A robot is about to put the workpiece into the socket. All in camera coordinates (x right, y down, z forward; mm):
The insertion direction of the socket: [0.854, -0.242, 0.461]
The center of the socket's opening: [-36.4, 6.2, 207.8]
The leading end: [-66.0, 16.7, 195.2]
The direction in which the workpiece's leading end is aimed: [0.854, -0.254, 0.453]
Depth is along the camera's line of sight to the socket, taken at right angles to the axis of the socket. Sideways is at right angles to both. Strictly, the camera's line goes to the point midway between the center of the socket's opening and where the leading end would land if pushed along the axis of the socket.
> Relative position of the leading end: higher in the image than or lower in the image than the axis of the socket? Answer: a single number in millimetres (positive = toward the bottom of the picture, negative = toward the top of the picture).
2.0
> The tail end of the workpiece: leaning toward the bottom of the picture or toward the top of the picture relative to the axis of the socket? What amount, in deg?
1° down
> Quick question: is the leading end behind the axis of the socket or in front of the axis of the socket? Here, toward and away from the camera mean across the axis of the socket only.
Behind
